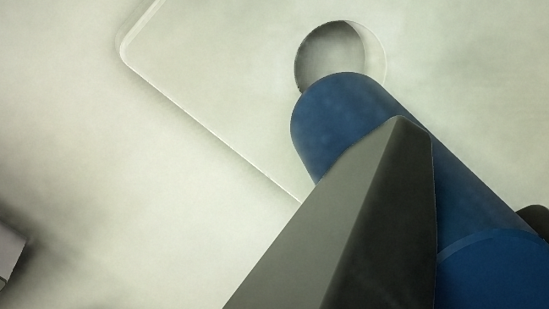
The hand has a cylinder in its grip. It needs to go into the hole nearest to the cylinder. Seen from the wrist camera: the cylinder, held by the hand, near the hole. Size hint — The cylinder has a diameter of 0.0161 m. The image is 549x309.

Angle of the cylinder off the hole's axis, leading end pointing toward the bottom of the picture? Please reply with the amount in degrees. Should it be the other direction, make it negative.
-8
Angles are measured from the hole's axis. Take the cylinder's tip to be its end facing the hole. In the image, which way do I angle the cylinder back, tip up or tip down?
Tip down
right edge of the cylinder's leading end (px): (392, 119)
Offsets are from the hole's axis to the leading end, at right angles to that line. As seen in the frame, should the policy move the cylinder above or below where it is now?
Above
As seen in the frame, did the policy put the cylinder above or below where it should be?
Below
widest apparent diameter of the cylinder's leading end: 107 px
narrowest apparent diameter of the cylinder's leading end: 96 px
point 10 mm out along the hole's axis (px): (355, 76)
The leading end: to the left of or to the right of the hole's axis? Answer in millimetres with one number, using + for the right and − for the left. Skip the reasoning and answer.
-5.3
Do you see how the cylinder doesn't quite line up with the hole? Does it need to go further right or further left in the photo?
It needs to go further right.
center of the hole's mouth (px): (340, 68)
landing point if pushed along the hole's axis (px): (312, 97)
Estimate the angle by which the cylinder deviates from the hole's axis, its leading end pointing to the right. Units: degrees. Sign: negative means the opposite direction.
-1
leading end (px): (341, 122)
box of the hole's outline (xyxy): [294, 20, 385, 114]
